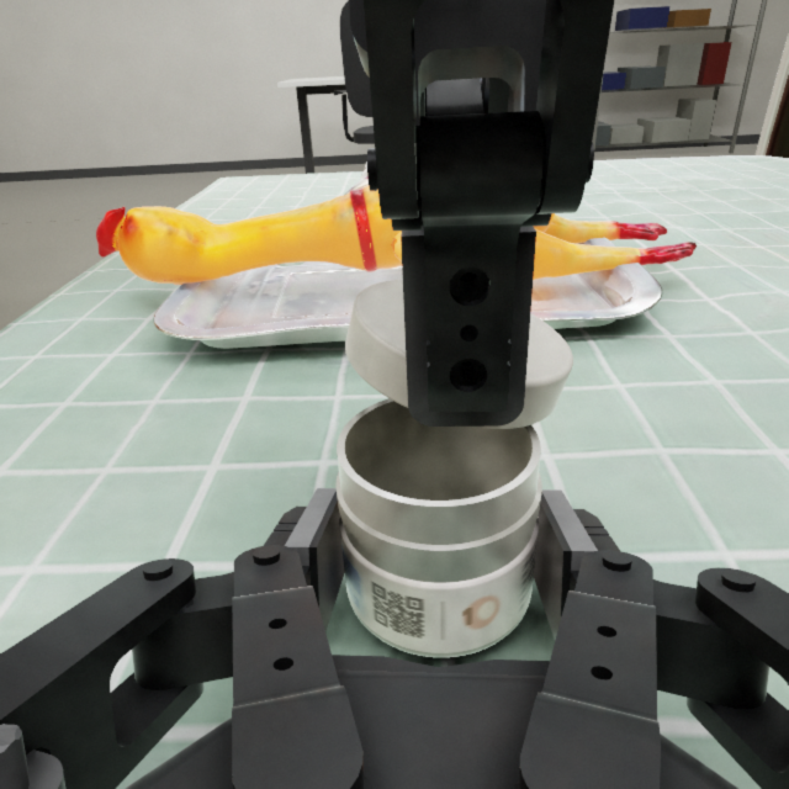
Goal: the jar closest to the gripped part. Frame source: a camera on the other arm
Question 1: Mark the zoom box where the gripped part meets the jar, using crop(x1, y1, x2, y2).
crop(180, 200, 580, 600)
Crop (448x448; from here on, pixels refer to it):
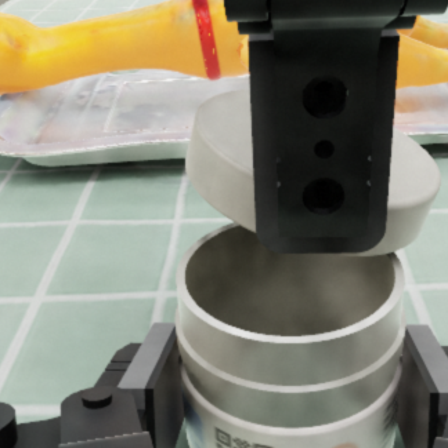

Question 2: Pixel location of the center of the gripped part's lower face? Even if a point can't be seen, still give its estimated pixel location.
(304, 185)

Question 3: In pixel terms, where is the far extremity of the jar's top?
(289, 213)

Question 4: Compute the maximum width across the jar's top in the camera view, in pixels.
228 px

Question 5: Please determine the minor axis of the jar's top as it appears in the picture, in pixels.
128 px

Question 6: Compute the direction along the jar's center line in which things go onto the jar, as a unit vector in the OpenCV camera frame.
[0.04, 0.87, 0.49]

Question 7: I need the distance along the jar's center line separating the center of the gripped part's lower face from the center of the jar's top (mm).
9.8 mm

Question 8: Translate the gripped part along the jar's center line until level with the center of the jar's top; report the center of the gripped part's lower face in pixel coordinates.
(304, 224)

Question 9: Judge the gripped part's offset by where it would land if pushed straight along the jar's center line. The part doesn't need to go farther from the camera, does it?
No, it doesn't.

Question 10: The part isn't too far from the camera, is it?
Yes, it is.

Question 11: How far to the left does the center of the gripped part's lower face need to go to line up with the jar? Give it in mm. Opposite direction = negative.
3.4

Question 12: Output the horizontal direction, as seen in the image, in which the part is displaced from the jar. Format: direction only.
right

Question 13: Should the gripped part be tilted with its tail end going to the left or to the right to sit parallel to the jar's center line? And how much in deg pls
left, 15°

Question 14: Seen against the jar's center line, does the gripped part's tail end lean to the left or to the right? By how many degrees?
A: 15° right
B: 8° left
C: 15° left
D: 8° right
A
